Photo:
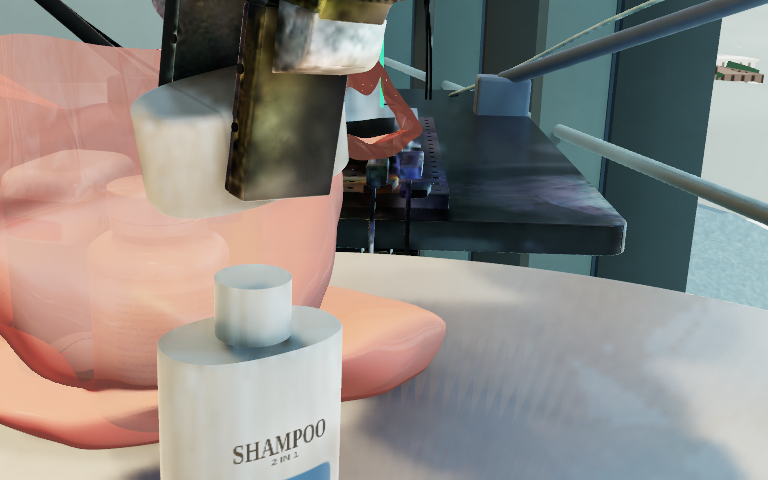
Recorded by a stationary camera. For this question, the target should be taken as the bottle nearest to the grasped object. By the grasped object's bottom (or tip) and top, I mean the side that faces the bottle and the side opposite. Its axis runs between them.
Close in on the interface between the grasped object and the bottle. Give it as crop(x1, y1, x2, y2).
crop(80, 90, 370, 380)
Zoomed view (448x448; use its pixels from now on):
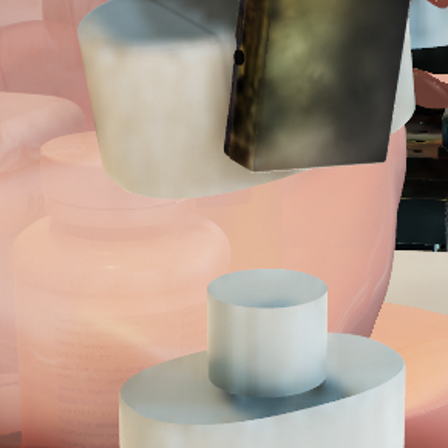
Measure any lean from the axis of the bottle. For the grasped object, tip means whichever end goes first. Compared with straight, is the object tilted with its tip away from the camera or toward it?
It's tilted with its tip away from the camera.
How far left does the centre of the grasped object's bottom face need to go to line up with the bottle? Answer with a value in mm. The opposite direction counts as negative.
-1
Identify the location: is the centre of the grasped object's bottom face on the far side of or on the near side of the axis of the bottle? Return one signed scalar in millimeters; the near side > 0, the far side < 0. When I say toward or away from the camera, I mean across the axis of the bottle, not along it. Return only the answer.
7
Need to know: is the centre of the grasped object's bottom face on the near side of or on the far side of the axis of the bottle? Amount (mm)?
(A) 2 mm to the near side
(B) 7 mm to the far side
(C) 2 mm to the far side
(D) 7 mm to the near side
D
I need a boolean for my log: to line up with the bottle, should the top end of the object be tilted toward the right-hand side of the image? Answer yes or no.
yes
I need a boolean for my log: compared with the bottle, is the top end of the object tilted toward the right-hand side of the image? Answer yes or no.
no
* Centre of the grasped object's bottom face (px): (264, 133)
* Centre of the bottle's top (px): (267, 287)
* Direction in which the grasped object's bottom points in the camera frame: [0.04, 0.87, 0.49]
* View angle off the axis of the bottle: 70 degrees
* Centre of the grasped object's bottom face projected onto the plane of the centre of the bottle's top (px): (263, 302)
